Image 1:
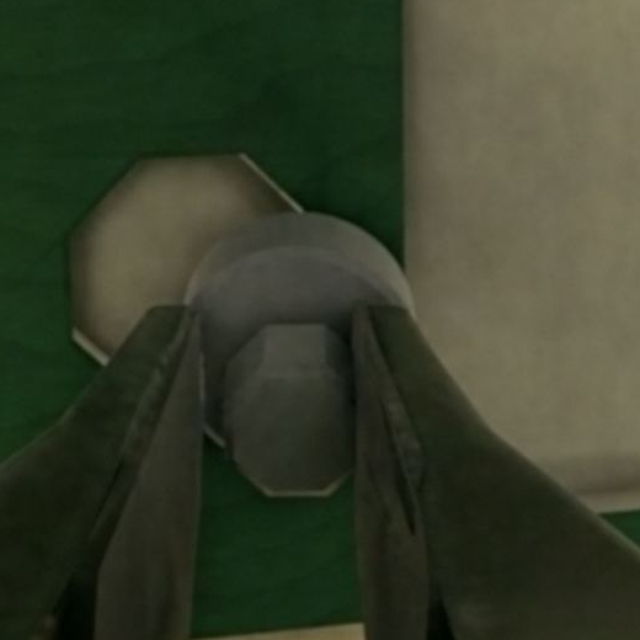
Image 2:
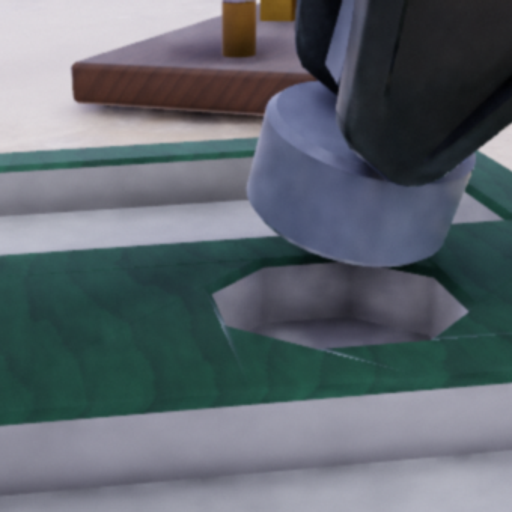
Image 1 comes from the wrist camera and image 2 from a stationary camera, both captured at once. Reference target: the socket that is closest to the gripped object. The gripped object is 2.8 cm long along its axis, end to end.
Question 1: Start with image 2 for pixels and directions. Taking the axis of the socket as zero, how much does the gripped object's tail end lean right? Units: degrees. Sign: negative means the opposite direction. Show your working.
Leading end at (343, 215)
10 mm back along its center line: (367, 143)
If it were straight, that would be at (347, 136)
The difference has a component of 19.4 px right
At about 8.26 px/mm, that's 19.4 / 8.26 = 2.3 mm
Its tail end leans asin(2.3 / 10) = 13° that way, so its leading end points left
=> 13

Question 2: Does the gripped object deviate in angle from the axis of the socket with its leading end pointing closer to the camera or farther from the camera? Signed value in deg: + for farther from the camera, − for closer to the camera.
10

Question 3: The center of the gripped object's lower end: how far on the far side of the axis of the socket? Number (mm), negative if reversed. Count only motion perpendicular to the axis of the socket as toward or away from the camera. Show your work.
Image 2: leading end at (343, 215), socket at (336, 295)
Image 1: leading end at (298, 317), socket at (196, 281)
Let g be the gap along the axis, d the offset away from image 2's camera, and s the offset to the right in image 2
s ≈ 0.4 mm
In image 2 it looks 10.1 mm out along the axis: 0.94 g + 0.35 d = 10.1
In image 1 it looks 10.4 mm out along the axis: 0.25 g + 0.77 d + 0.58 s = 10.4
Solving: g = 6.6 mm, d = 11.1 mm
=> 11.1
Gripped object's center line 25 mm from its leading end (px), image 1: (296, 420)
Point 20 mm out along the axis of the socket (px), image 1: (228, 320)
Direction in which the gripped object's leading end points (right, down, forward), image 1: [0.06, -0.30, 0.95]
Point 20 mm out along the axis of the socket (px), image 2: (345, 129)
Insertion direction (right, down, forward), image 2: [0.03, 0.88, 0.47]
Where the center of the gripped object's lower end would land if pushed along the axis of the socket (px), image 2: (341, 265)
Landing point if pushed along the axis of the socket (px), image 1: (285, 304)
